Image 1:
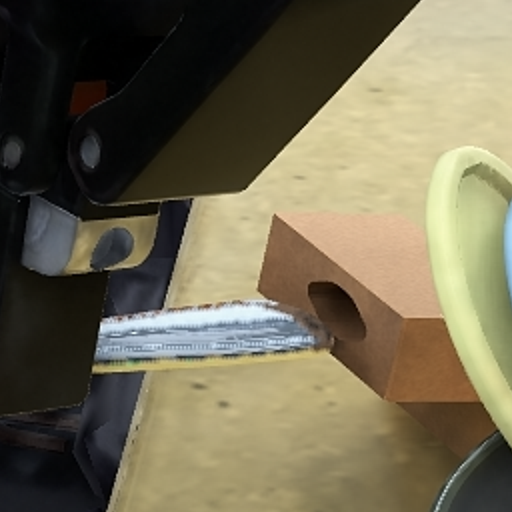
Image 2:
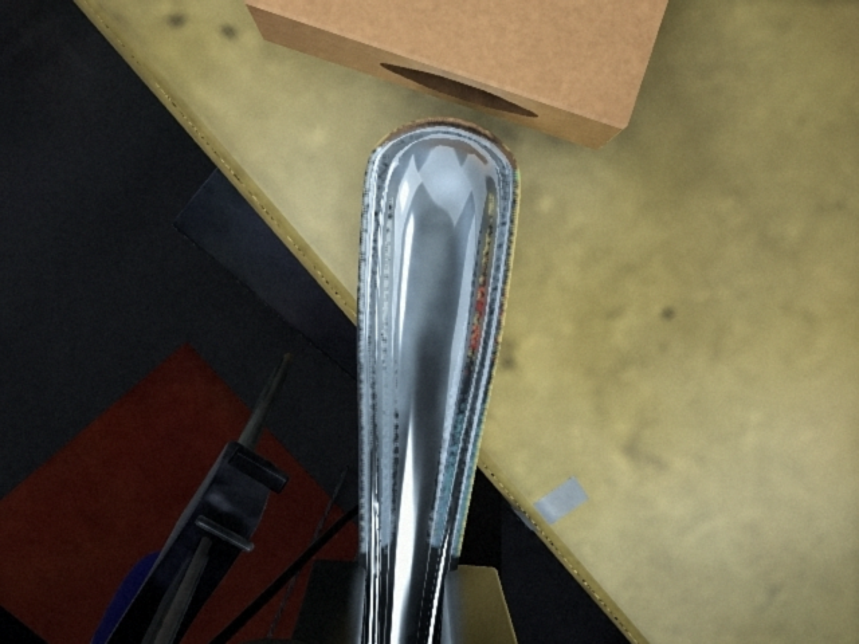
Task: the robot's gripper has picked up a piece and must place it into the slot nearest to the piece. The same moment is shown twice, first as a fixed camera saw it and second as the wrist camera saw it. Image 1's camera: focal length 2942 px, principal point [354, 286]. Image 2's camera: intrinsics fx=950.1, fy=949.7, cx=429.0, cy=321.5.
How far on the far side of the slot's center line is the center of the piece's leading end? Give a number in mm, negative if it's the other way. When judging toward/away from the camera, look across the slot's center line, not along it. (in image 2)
3
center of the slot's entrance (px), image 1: [336, 311]
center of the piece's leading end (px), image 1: [317, 324]
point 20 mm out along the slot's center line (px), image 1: [237, 309]
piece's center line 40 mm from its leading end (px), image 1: [141, 342]
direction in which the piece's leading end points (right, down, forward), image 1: [0.73, -0.07, 0.68]
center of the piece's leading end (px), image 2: [449, 117]
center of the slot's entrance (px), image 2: [459, 90]
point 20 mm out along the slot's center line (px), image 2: [411, 236]
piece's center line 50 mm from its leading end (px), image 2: [413, 490]
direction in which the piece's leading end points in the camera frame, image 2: [0.09, -1.00, 0.00]
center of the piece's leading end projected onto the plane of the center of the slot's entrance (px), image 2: [456, 94]
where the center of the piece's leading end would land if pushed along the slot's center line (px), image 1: [332, 324]
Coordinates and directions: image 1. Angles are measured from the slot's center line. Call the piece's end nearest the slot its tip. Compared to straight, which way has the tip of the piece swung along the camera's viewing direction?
Away from the camera
